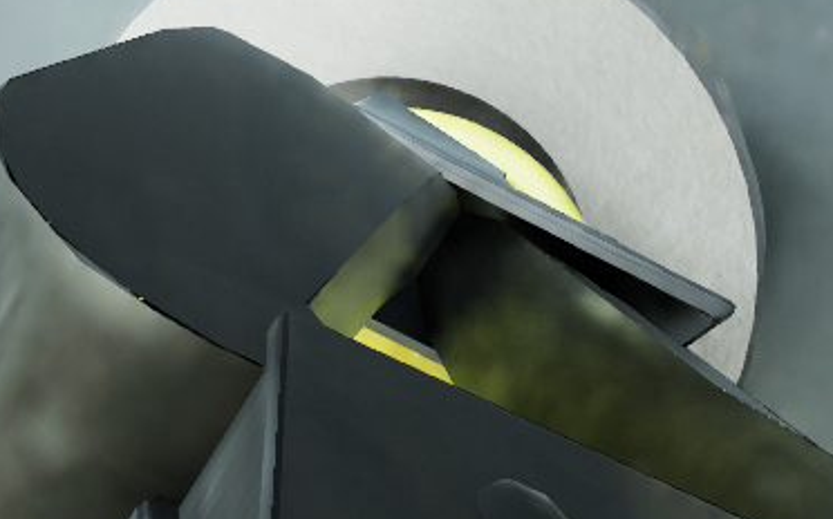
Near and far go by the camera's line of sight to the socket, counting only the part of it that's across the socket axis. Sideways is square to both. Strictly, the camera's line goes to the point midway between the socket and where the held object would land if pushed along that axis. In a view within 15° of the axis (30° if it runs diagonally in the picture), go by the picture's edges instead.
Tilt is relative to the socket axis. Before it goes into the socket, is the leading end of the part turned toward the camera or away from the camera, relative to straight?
toward
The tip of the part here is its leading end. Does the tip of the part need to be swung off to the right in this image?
No.
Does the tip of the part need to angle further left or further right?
Further left
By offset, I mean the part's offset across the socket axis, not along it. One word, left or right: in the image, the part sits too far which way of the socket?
right
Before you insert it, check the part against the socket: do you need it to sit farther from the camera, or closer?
Farther
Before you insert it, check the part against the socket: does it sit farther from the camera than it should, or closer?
Closer
